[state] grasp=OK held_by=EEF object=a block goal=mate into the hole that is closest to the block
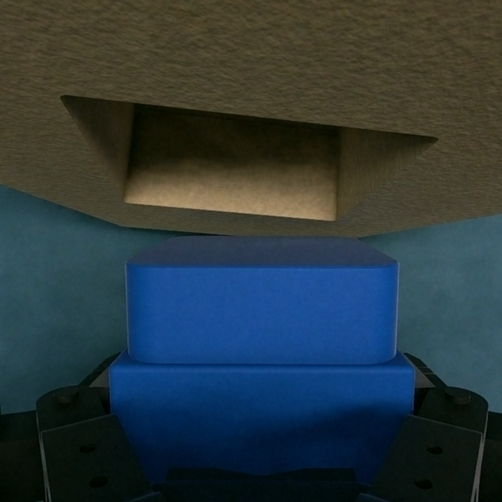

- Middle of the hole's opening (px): (242, 178)
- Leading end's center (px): (262, 247)
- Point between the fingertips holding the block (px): (262, 366)
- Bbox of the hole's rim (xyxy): [57, 93, 442, 221]
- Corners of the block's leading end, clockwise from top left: (113, 265), (173, 235), (352, 235), (410, 266)
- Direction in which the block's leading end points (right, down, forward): [0.00, -0.99, -0.12]
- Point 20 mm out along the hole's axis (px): (236, 261)
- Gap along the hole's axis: 0.0138 m
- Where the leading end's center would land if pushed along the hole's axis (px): (265, 197)
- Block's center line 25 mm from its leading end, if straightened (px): (257, 343)
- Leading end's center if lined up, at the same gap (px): (238, 234)
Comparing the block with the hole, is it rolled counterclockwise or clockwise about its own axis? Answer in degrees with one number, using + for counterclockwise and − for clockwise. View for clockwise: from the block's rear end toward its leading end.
+8
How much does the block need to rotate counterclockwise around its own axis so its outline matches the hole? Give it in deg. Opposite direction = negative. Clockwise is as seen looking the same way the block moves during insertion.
-8
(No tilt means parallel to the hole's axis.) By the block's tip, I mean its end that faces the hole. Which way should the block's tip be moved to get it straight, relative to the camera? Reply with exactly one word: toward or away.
away
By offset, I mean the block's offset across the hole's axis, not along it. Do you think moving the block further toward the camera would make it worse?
No
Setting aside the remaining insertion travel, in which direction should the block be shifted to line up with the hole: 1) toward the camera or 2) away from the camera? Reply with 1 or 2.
1
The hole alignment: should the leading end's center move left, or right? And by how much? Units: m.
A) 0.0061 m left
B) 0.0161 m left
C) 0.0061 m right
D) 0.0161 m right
A
